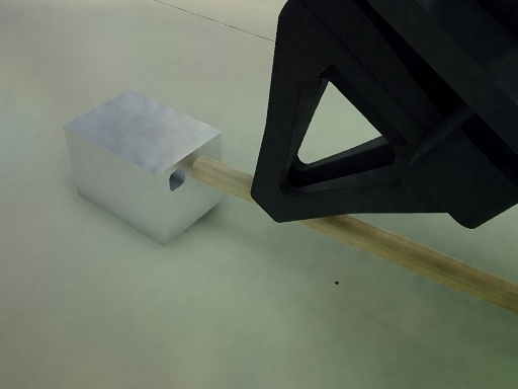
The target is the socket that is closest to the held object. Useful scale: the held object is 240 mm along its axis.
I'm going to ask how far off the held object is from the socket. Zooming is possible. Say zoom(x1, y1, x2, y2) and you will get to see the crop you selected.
zoom(140, 100, 280, 240)
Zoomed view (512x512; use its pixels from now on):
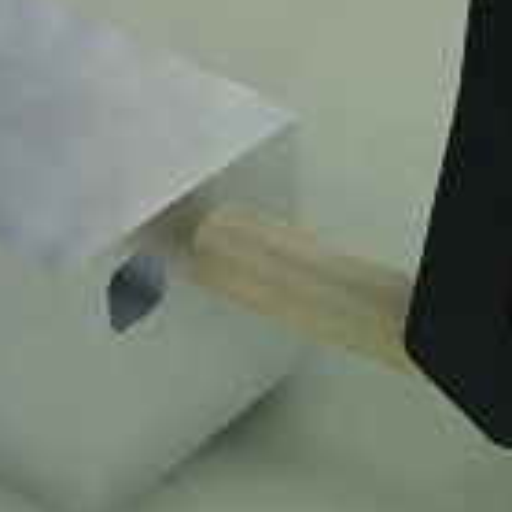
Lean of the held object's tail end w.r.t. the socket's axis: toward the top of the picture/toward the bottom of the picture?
Up
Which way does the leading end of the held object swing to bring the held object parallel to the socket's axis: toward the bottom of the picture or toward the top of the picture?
Up
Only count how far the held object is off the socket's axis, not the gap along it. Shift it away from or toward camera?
Toward
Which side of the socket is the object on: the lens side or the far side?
the far side
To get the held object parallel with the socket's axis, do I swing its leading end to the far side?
Yes
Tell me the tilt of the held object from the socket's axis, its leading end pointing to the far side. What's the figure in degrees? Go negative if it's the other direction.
-7
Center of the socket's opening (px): (137, 288)
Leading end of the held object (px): (209, 241)
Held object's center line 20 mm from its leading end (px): (381, 313)
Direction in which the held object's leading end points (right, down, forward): [-0.87, -0.37, 0.32]
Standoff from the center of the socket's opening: 2.4 mm
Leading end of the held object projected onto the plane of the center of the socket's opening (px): (192, 232)
